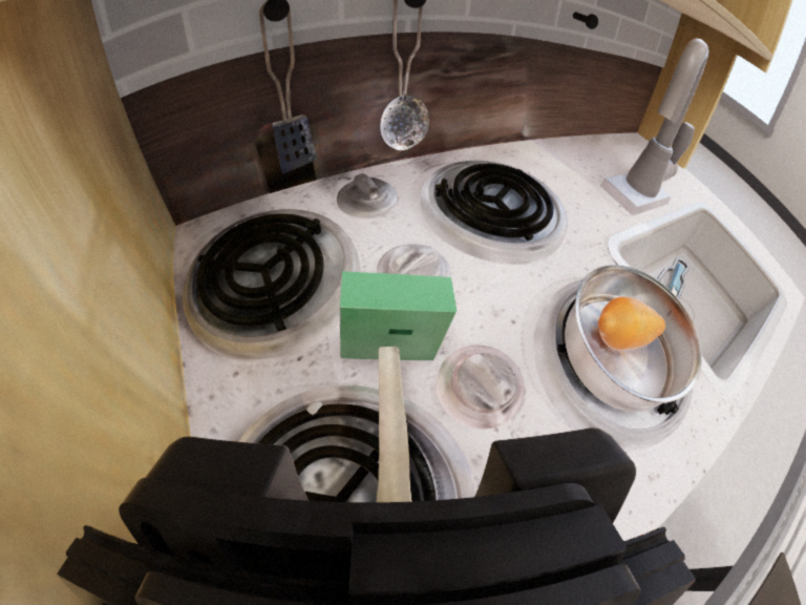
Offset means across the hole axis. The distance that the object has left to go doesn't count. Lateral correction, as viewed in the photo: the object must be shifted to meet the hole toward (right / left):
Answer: Right
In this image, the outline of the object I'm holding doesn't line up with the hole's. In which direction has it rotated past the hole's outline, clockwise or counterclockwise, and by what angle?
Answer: Counterclockwise, 10°.
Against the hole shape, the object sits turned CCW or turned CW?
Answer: CCW
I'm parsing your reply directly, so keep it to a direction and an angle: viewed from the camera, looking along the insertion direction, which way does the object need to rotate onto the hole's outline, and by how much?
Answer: clockwise 10°
